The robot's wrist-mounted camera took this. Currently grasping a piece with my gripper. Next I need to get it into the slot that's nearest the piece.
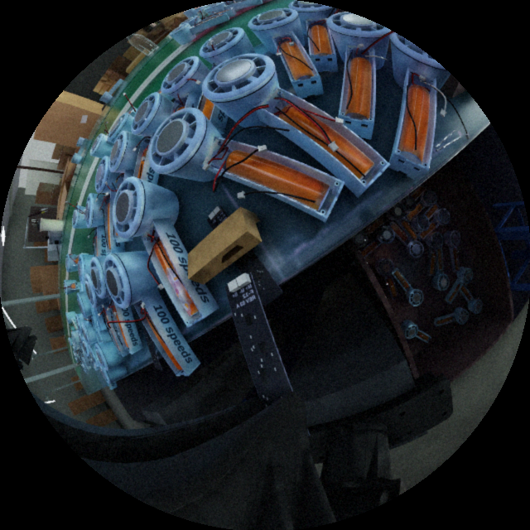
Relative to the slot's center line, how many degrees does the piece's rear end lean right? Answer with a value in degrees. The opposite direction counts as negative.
4
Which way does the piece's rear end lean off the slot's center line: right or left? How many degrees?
4° right
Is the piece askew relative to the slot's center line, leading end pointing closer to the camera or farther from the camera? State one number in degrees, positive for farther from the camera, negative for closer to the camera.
-8
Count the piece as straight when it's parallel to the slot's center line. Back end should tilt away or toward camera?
toward
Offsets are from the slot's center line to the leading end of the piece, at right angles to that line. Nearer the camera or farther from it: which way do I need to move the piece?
Farther from it.
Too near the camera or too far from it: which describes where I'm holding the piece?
Too near the camera.
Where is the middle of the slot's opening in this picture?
(230, 254)
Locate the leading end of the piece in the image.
(235, 279)
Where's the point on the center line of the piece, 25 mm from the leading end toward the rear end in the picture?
(247, 321)
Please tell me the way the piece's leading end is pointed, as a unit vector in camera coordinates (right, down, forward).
[-0.32, -0.84, 0.43]
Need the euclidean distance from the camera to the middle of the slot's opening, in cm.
12.3 cm
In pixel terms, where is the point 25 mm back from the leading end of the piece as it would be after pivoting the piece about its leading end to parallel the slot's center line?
(244, 320)
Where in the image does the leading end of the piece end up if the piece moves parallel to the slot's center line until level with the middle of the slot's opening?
(228, 248)
